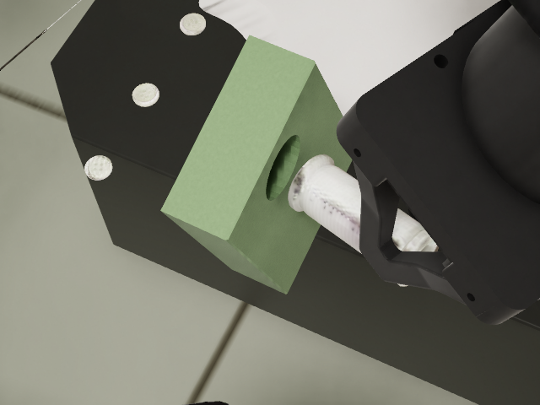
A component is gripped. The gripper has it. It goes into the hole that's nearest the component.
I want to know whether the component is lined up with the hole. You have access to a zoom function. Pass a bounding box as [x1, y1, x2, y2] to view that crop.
[220, 50, 470, 300]
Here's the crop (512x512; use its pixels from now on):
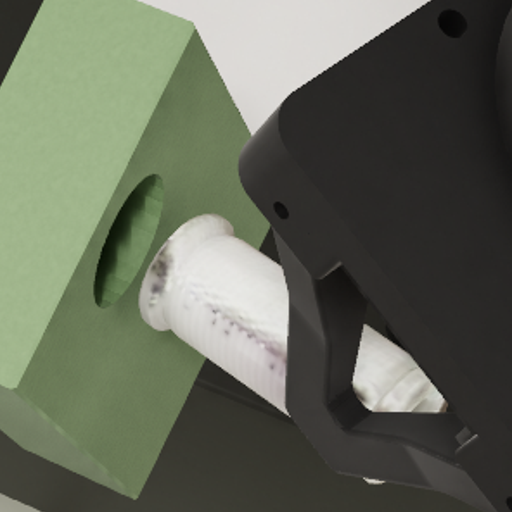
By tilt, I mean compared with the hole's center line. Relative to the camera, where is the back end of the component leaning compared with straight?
Toward the camera
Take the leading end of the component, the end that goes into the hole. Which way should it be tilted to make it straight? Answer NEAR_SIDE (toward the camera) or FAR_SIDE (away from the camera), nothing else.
NEAR_SIDE
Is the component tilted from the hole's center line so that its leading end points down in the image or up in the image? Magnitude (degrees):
10 degrees up
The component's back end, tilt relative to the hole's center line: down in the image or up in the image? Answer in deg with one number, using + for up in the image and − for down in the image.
-10
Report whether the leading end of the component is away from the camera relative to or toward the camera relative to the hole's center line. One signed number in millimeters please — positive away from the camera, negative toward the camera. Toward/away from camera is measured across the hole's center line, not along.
+15.5
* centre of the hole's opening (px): [129, 241]
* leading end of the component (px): [178, 266]
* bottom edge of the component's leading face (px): [143, 320]
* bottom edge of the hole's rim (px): [100, 308]
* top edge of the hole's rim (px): [158, 174]
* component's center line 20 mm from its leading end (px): [271, 329]
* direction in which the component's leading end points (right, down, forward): [-0.74, -0.52, 0.42]
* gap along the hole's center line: 4.7 mm
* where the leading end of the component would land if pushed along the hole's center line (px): [153, 255]
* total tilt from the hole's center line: 13 degrees
